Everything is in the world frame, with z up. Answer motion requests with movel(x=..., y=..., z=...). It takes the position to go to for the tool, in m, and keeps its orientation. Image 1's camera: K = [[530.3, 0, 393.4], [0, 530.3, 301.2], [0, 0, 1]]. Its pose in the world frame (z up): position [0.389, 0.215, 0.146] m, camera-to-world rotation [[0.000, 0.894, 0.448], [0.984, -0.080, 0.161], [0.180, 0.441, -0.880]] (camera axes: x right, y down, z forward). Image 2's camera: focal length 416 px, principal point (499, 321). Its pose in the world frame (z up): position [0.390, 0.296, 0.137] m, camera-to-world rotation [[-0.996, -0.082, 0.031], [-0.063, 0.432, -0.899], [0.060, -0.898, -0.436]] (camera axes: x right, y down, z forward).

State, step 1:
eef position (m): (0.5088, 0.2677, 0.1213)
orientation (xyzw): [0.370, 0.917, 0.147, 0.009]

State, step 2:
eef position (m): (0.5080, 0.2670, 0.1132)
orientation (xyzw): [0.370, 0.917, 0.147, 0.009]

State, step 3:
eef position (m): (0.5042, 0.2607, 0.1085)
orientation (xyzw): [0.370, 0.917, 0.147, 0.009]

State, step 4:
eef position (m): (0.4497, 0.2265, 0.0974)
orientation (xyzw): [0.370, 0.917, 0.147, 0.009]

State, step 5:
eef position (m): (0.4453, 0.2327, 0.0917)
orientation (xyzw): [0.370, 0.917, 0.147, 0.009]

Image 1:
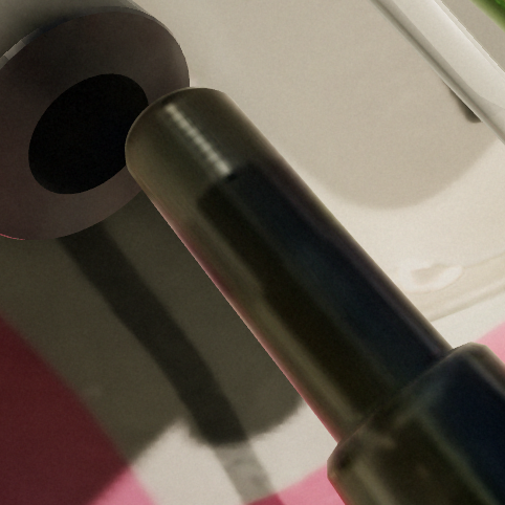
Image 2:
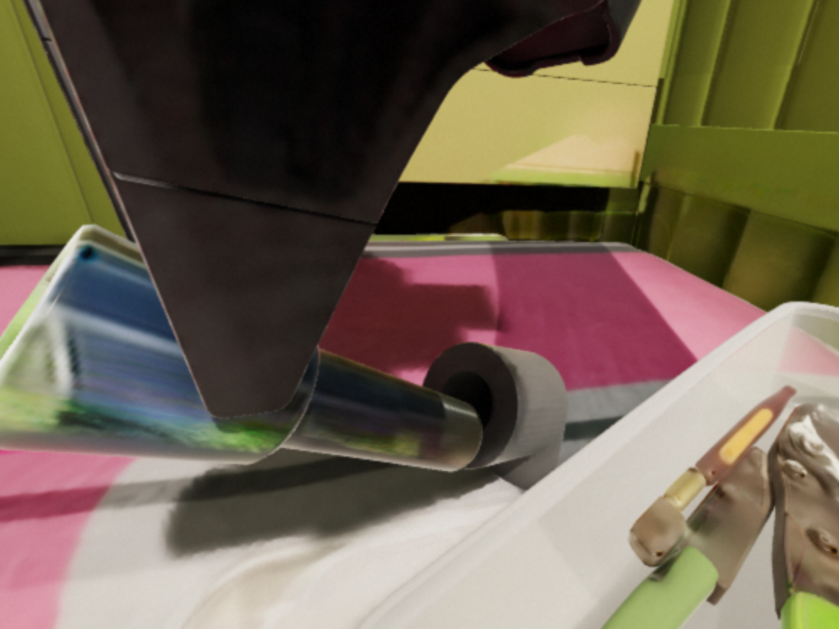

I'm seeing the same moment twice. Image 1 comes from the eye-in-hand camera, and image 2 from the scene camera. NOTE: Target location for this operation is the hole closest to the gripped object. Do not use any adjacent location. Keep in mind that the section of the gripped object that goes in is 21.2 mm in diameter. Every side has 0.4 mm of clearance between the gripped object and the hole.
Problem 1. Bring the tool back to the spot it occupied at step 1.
movel(x=0.5088, y=0.2677, z=0.1213)
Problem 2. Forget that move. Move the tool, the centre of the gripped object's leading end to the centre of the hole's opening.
movel(x=0.4448, y=0.2200, z=0.0944)
